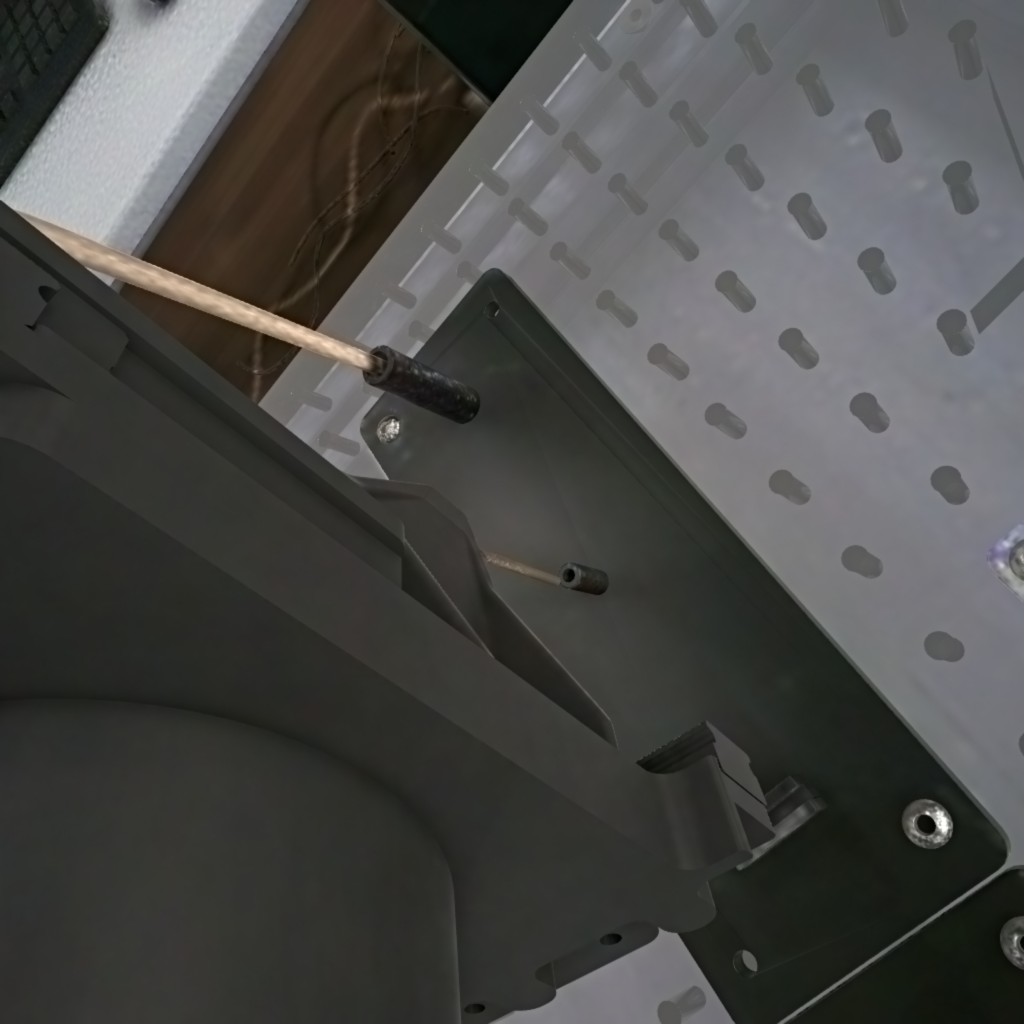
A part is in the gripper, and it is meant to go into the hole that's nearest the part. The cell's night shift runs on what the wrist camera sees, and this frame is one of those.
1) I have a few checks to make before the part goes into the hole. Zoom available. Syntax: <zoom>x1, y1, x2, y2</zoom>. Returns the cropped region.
<zoom>480, 520, 590, 630</zoom>
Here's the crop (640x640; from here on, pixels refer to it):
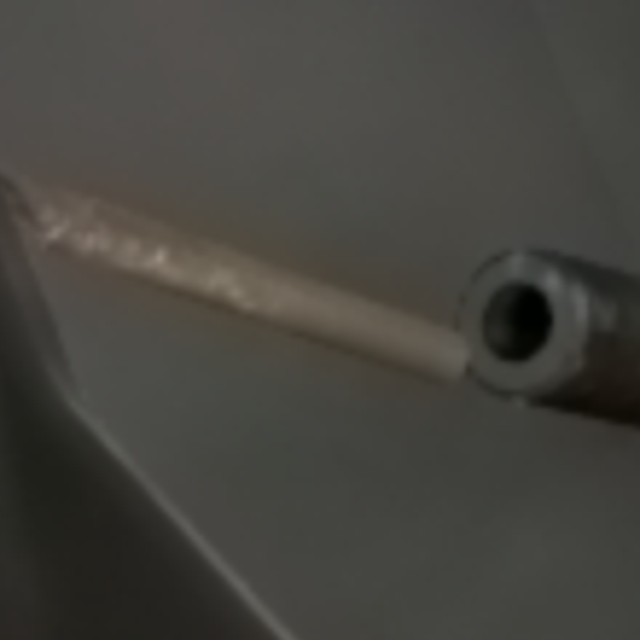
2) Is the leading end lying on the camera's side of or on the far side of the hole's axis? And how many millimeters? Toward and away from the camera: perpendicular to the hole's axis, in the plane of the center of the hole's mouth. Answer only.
0 mm
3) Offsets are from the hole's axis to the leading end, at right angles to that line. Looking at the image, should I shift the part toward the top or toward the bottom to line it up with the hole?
Shift it toward the top of the image.
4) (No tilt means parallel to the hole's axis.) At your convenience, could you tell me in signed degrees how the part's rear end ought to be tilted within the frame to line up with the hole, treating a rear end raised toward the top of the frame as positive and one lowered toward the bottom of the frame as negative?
-3°
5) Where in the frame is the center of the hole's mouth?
(517, 322)
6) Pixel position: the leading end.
(447, 358)
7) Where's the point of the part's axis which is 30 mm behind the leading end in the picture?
(44, 215)
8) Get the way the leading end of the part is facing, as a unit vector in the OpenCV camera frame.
[0.52, 0.24, 0.82]
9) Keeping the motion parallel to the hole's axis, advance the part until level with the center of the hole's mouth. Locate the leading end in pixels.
(515, 373)
